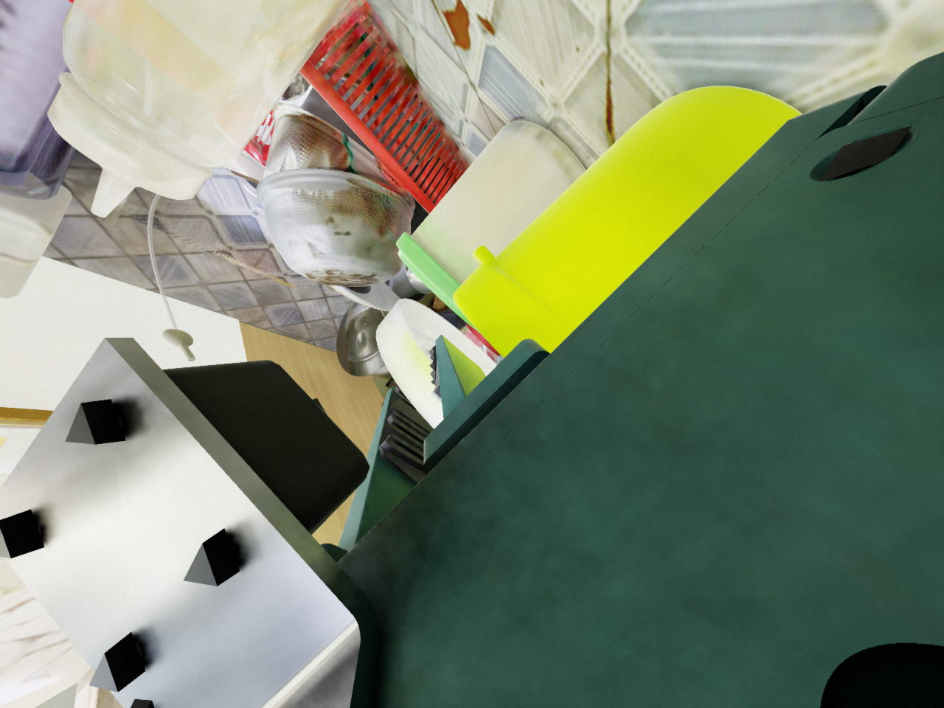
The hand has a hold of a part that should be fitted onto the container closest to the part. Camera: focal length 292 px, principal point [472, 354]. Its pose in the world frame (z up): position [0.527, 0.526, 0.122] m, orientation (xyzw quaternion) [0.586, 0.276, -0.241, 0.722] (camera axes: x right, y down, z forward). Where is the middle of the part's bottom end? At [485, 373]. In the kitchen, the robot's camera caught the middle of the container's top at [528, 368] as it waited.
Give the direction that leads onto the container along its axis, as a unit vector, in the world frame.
[0.00, 0.00, -1.00]
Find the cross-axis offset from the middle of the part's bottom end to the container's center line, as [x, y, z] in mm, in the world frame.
[16.6, -1.3, 0.0]
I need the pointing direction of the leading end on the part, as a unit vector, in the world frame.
[0.01, 0.01, -1.00]
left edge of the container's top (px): [456, 298]
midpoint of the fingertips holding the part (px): [434, 381]
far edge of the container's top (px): [529, 362]
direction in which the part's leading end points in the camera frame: [0.69, -0.71, -0.17]
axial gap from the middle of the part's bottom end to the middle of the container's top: 19.1 mm
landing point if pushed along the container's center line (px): [508, 349]
